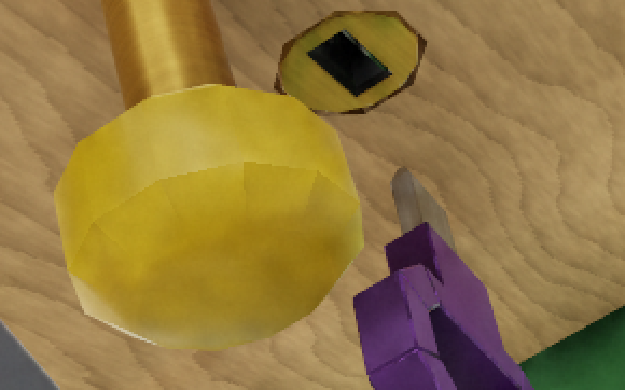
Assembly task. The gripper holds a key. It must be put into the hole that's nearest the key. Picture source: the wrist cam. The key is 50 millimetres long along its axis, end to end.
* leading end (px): (415, 185)
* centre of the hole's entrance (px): (349, 64)
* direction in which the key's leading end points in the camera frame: [-0.23, -0.68, 0.70]
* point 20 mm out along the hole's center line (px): (392, 185)
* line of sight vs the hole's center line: 50°
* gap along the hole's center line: 17 mm
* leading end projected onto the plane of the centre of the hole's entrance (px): (378, 85)
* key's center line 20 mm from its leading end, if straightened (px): (462, 315)
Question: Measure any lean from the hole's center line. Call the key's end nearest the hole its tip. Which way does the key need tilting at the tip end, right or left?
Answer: Left
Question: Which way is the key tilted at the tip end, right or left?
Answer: Right
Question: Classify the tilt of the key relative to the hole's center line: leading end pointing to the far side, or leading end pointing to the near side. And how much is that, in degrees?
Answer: far side, 15°
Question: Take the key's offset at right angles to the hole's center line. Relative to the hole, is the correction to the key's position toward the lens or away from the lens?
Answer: Toward the lens
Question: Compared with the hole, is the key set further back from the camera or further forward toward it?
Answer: Further back
